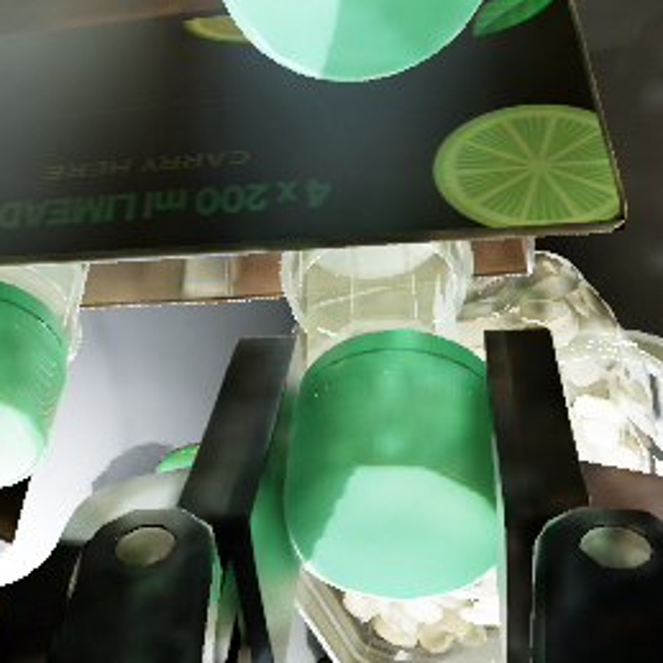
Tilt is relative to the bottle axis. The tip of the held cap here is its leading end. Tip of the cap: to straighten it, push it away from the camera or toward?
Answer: Toward
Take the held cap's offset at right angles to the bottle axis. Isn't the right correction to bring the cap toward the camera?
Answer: No
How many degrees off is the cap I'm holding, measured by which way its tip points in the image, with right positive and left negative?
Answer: 5°
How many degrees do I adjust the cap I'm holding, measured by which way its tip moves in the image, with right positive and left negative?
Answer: -5°
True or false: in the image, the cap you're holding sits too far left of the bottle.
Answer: False
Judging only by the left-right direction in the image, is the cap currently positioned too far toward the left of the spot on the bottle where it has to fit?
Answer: No
